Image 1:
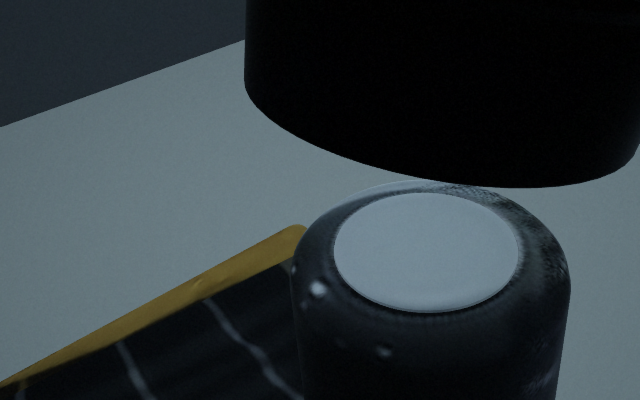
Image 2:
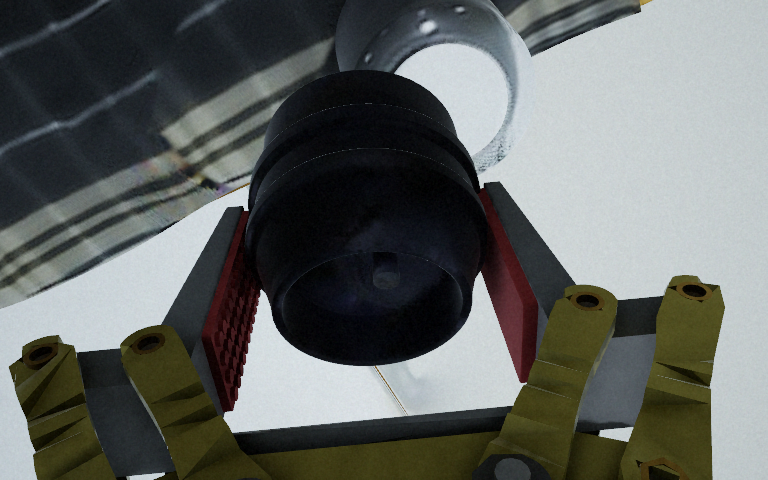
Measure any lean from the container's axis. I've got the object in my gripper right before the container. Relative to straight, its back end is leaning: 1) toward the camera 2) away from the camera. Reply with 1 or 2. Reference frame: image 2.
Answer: 2
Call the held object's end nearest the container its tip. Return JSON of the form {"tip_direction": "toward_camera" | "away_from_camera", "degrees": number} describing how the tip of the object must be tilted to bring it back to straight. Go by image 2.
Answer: {"tip_direction": "away_from_camera", "degrees": 13.1}
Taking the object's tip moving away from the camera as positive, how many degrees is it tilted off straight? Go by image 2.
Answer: -13.1°
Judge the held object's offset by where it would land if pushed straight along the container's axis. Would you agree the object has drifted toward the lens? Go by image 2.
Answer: Yes
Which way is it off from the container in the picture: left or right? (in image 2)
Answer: Left
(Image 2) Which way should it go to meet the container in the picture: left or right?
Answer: Right
